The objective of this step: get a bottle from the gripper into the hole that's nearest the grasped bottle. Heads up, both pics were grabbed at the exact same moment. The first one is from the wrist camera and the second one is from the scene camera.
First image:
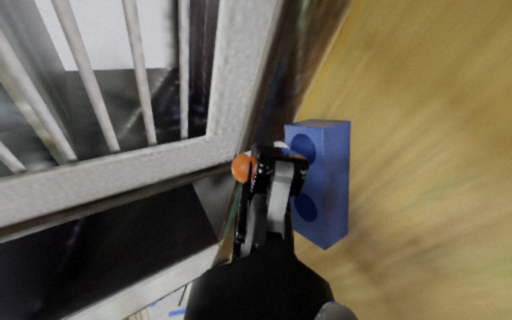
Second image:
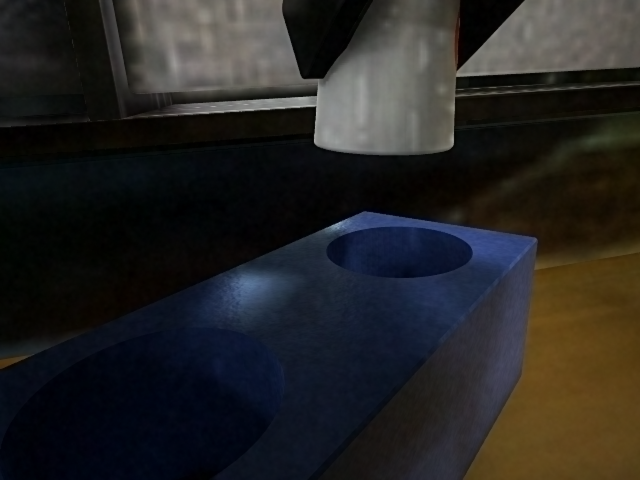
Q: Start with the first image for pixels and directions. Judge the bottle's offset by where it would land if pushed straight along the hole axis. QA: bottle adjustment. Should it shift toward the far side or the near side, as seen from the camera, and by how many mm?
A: Near side, 4.1 mm

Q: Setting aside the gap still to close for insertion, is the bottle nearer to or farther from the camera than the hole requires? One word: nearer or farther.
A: farther

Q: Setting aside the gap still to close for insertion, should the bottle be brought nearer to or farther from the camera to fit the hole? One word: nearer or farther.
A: nearer

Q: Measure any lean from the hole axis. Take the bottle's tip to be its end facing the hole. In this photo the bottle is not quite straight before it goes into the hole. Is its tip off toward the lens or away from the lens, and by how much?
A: Away from the lens, 3.3°
